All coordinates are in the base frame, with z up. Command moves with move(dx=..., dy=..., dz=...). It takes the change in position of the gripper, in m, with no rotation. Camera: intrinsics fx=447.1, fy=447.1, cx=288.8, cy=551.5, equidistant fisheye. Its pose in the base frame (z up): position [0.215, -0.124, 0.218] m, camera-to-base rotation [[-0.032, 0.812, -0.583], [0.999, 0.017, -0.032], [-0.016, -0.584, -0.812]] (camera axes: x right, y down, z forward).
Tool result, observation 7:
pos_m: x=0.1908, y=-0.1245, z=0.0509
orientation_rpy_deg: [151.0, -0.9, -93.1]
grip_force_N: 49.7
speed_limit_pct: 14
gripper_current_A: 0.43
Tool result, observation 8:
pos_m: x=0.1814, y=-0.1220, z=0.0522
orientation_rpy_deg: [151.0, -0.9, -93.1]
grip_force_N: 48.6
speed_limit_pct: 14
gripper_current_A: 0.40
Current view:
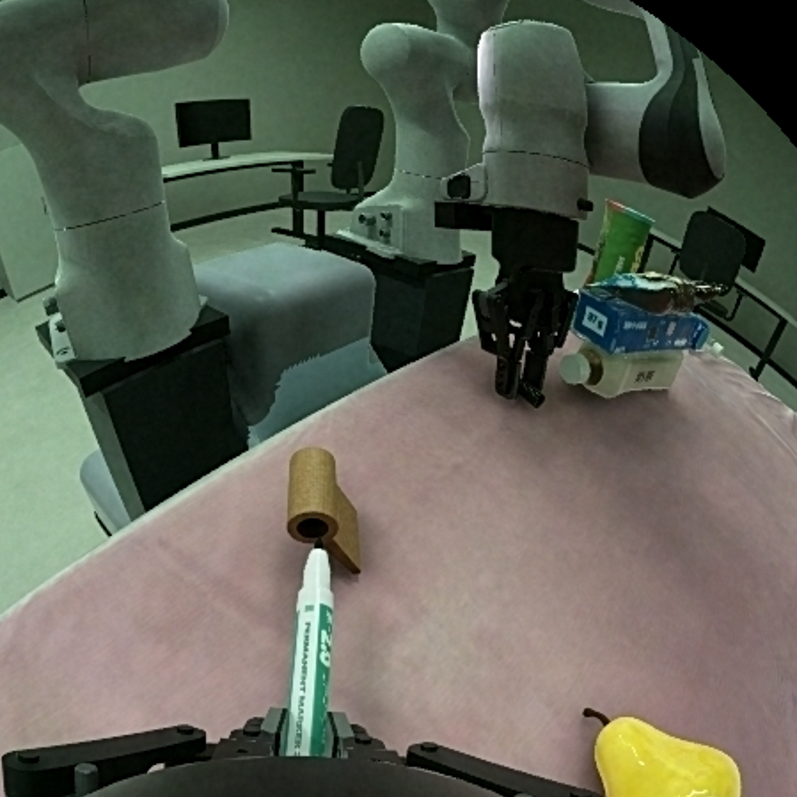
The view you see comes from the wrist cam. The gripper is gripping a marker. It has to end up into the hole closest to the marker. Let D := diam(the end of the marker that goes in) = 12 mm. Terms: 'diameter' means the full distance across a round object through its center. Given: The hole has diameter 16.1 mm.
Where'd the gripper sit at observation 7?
x=0.1908, y=-0.1245, z=0.0509

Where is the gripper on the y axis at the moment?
-0.1220

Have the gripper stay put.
move(dx=0.0000, dy=0.0000, dz=0.0000)
